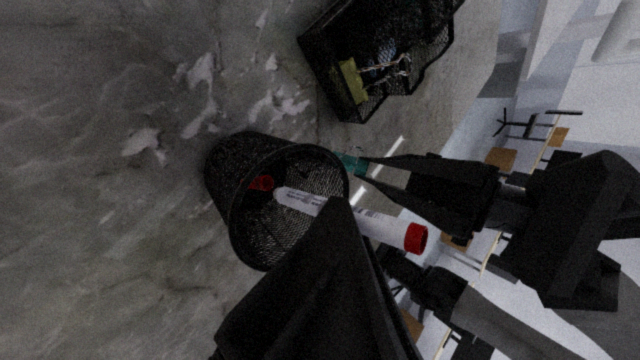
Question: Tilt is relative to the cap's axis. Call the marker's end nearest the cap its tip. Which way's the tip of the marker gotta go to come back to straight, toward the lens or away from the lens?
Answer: Toward

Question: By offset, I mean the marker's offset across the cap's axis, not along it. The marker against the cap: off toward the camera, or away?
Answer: toward the camera

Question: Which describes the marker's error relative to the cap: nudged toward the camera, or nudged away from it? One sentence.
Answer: It's nudged toward the camera.

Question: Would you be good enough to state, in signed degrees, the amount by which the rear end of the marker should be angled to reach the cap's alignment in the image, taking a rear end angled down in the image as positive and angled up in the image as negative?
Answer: -9.9°

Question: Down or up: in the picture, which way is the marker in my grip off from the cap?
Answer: down
